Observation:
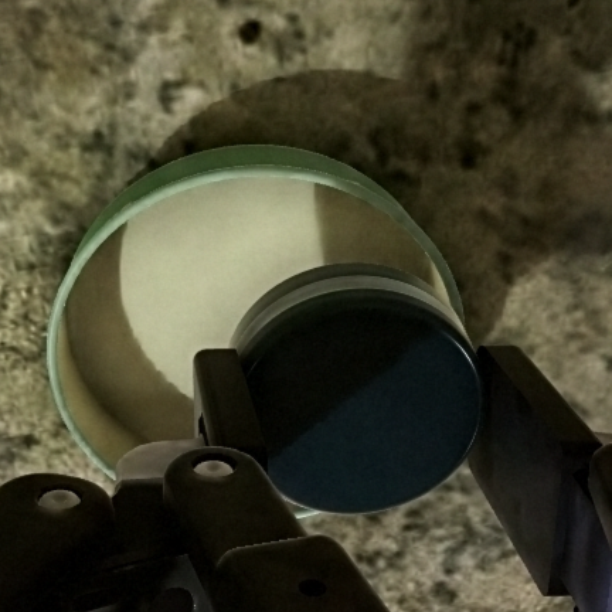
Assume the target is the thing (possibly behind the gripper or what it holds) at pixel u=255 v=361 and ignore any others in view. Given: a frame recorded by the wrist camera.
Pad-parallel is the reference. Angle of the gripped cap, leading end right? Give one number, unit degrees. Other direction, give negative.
1.7
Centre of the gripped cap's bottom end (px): [345, 369]
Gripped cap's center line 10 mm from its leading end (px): [354, 403]
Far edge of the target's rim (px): [289, 514]
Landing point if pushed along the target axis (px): [337, 342]
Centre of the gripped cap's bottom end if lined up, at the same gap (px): [259, 389]
